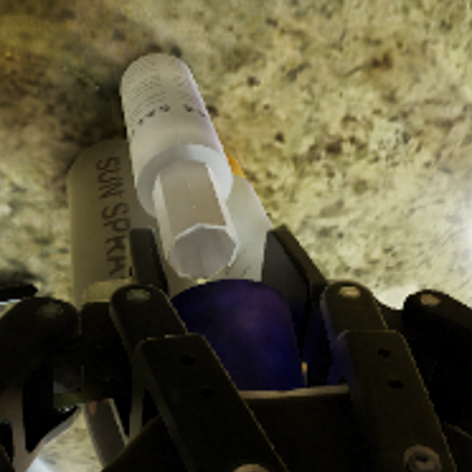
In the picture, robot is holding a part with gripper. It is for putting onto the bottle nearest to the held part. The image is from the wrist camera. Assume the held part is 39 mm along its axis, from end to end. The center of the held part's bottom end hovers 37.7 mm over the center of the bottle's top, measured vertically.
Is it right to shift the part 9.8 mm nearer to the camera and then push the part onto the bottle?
No. That move goes the wrong way. Swing the part's back end 4.3 degrees to the right and 4.3 degrees nearer to the camera, pivoting on its leading end. Shift the part 9.8 mm further from the camera. Then slide it straight on.

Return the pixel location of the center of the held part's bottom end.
(222, 322)

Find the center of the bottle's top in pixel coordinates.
(202, 252)

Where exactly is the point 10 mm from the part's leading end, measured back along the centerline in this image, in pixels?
(226, 354)

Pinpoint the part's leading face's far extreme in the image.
(231, 357)

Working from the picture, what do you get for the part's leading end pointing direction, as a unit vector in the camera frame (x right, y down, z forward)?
[0.02, -0.68, 0.73]

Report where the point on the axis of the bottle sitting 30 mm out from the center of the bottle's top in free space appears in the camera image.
(221, 324)

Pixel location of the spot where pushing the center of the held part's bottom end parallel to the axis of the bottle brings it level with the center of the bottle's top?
(197, 229)

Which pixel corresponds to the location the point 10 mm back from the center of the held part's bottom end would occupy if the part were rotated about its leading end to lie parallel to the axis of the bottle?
(229, 352)

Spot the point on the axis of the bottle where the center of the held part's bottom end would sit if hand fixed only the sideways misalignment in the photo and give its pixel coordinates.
(226, 345)

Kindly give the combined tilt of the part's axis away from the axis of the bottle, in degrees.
6.1
